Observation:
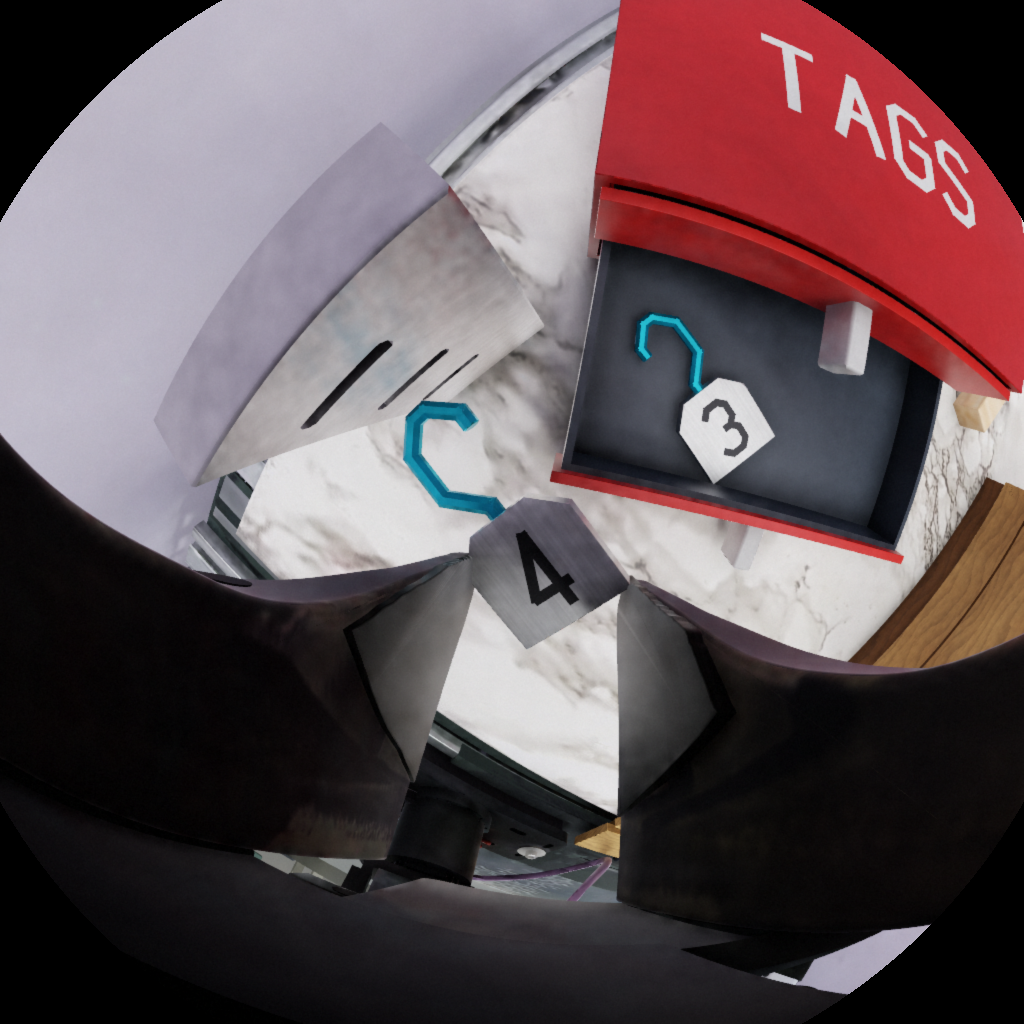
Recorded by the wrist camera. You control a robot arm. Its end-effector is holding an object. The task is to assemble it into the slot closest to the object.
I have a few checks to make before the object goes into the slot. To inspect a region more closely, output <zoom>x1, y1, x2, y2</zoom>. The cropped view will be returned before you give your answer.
<zoom>250, 280, 650, 680</zoom>
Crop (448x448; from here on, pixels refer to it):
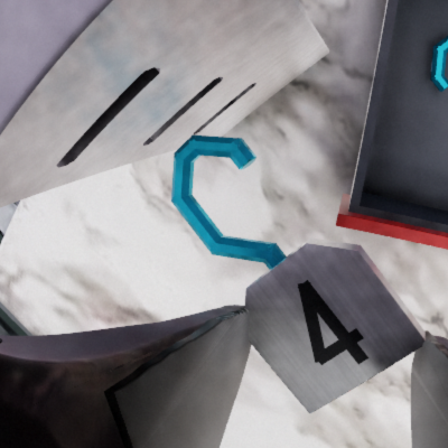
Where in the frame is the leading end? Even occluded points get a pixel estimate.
[184, 143]
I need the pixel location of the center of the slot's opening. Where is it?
[181, 111]
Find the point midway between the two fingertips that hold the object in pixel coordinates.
[337, 308]
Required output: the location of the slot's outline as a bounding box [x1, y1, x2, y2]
[140, 76, 225, 146]
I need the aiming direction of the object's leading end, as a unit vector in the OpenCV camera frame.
[-0.62, -0.79, -0.05]
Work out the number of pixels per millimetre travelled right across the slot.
4.6
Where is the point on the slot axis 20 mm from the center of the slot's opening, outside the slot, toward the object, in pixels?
[236, 182]
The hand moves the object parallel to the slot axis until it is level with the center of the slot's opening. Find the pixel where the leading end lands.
[172, 127]
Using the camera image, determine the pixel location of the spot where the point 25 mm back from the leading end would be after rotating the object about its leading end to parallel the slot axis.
[250, 227]
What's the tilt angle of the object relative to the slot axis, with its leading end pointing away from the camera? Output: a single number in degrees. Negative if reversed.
8
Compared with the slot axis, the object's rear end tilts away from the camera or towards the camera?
towards
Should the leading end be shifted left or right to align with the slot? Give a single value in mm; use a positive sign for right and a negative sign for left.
3.8
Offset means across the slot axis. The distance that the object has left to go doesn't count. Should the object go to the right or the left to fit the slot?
It should go to the right.
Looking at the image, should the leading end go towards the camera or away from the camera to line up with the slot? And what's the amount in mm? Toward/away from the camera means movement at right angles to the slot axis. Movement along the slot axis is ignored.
6.8 mm towards
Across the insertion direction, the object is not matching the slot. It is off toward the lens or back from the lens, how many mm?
Back from the lens, 6.8 mm.
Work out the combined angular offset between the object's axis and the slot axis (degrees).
8
